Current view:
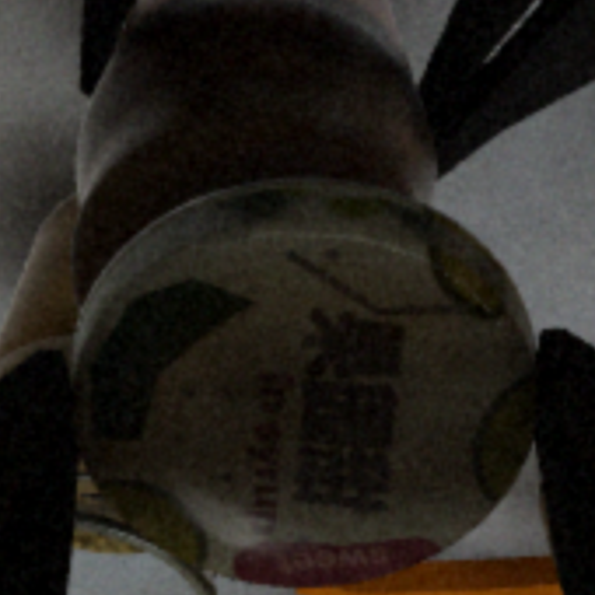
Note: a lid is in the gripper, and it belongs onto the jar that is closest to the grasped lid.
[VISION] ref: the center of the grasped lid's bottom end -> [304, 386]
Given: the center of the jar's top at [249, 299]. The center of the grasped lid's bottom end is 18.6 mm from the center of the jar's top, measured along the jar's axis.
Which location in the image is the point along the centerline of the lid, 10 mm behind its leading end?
[305, 434]
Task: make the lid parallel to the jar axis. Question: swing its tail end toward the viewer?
No
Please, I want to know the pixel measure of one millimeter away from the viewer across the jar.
5.6
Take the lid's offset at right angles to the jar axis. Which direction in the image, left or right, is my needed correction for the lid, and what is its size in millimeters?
Left, 7.3 mm
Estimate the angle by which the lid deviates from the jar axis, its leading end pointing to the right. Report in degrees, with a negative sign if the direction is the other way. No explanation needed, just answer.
+0.6
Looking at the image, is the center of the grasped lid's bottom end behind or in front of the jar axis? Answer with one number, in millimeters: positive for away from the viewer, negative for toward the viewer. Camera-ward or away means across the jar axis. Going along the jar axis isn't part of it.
+0.3
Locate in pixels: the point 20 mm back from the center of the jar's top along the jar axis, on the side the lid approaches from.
[245, 392]
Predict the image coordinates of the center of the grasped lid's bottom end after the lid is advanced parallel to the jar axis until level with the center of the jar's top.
[301, 301]
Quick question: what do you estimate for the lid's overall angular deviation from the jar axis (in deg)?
6.6
